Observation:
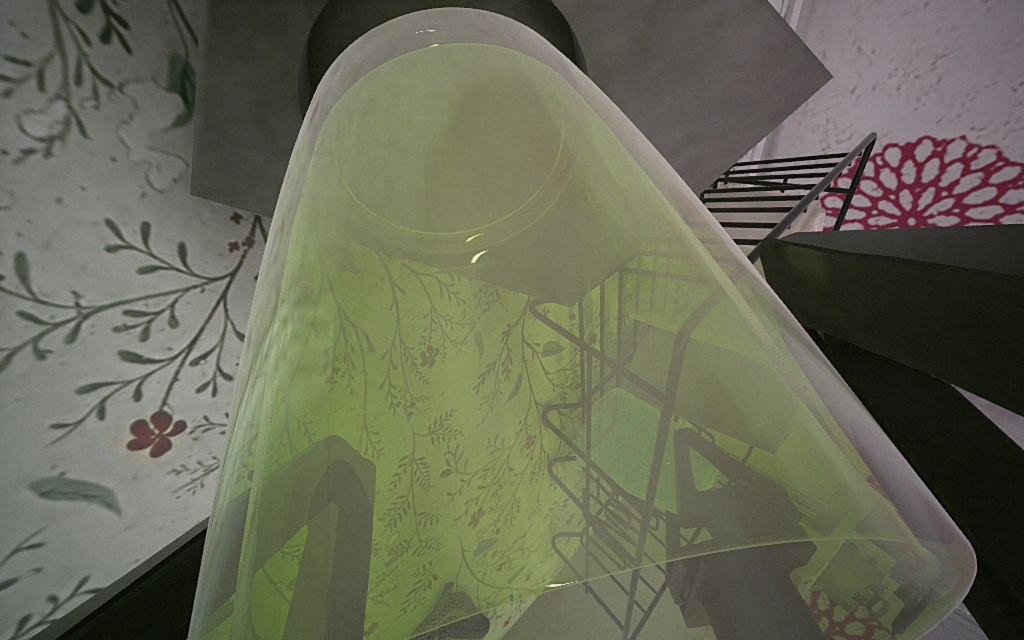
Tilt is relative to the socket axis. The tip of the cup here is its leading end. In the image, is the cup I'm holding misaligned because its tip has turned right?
No

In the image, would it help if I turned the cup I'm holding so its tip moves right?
Yes

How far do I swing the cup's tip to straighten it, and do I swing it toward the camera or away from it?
5°, away from the camera
